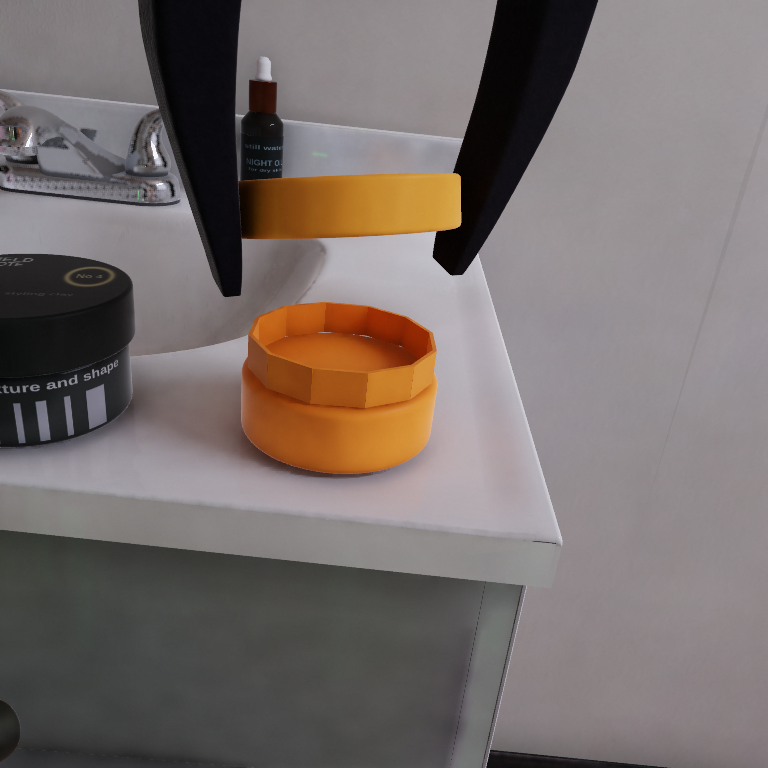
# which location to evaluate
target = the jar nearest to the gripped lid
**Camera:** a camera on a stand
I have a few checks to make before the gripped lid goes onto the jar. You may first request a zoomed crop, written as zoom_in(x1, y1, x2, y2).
zoom_in(170, 70, 560, 460)
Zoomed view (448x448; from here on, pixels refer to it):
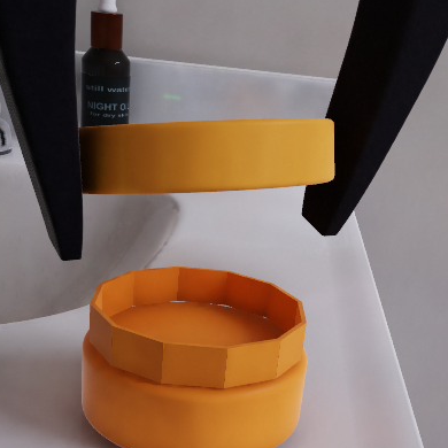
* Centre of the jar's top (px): (199, 301)
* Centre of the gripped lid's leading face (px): (201, 185)
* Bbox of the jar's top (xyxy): [89, 265, 305, 348]
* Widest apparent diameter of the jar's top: 216 px
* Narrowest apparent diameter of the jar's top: 80 px
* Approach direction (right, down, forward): [-0.10, 0.90, 0.43]
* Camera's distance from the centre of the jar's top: 24.8 cm
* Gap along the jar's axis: 0.0380 m
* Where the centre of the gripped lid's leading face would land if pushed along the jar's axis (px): (192, 311)
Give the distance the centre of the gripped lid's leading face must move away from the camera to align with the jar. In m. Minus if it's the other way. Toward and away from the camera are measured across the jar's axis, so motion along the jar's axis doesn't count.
0.0078
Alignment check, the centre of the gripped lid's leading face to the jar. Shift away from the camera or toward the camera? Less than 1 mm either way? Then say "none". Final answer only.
Away
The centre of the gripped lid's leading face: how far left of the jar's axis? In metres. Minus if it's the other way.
0.0021
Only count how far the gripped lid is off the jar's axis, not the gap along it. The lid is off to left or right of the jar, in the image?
Left
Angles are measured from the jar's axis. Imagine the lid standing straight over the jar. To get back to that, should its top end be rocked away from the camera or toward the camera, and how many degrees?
Toward the camera, 11 degrees.
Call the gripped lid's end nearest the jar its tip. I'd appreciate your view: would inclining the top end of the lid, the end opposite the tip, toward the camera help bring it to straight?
Yes
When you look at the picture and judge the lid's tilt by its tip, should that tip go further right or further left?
The tip should go further left.
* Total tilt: 13°
